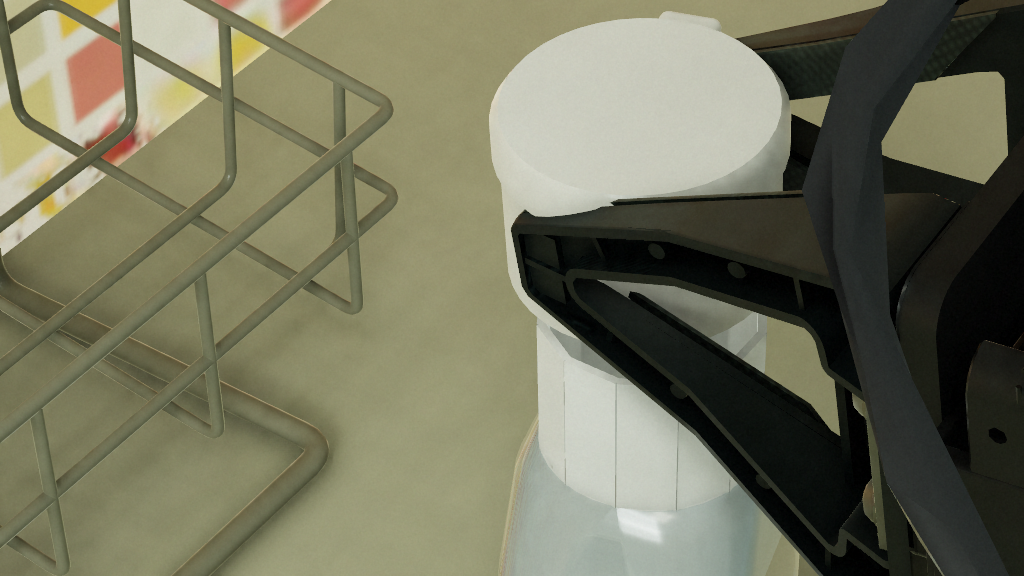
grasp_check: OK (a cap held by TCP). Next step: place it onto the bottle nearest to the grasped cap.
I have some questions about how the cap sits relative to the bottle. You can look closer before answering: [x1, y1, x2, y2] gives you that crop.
[430, 0, 960, 530]
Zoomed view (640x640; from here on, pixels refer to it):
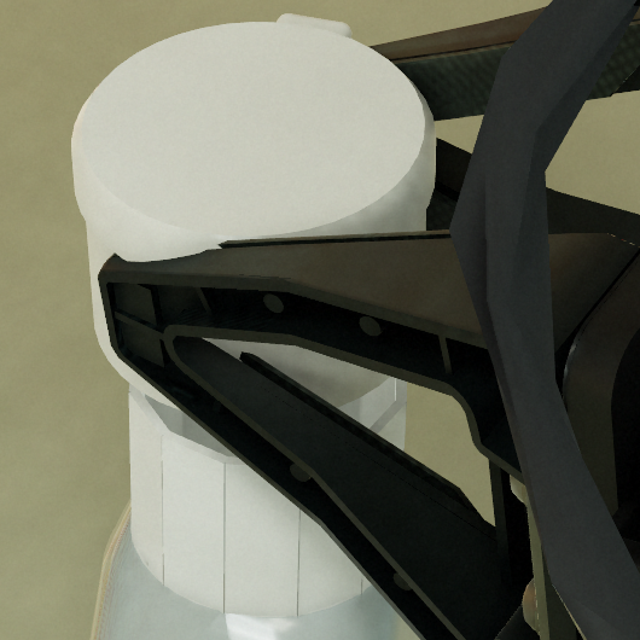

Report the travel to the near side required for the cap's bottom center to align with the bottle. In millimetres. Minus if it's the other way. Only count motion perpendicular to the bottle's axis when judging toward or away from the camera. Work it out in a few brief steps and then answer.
Bottom at (258, 313), bottle at (268, 373)
Gap along the axis ≈ 8.0 mm
Pushed straight on, it lands at (258, 361)
Its miss has a component of 11.9 px to the far side
Scale that way ≈ 4.98 px/mm
Offset = 11.9 / 4.98 = 2.4 mm
So: +2.4

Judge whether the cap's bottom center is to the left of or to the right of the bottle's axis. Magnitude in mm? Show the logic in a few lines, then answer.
Bottom at (258, 313), bottle at (268, 373)
Gap along the axis ≈ 8.0 mm
Pushed straight on, it lands at (258, 361)
Its miss has a component of 10.3 px left
Scale that way ≈ 7.7 px/mm
Offset = 10.3 / 7.7 = 1.3 mm
So: Left, 1.3 mm

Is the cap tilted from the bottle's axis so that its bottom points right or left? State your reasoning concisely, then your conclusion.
Bottom at (258, 313)
30 mm back along its center line: (252, 131)
If it were straight, that would be at (261, 125)
The difference has a component of 8.3 px left
At about 8.16 px/mm, that's 8.3 / 8.16 = 1.0 mm
Its upper end leans asin(1.0 / 30) = 2° that way, so its bottom points right
So: Right

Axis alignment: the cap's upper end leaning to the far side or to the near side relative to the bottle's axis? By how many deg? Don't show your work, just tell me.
Near side, 2 degrees

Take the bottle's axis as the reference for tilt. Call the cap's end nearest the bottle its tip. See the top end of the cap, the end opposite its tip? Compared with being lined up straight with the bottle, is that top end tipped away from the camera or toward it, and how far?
Toward the camera, 2 degrees.

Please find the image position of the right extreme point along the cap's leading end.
(425, 311)

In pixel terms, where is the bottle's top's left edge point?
(127, 371)

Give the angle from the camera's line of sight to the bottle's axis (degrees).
49 degrees

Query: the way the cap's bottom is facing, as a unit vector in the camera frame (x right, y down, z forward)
[0.06, 0.74, 0.67]
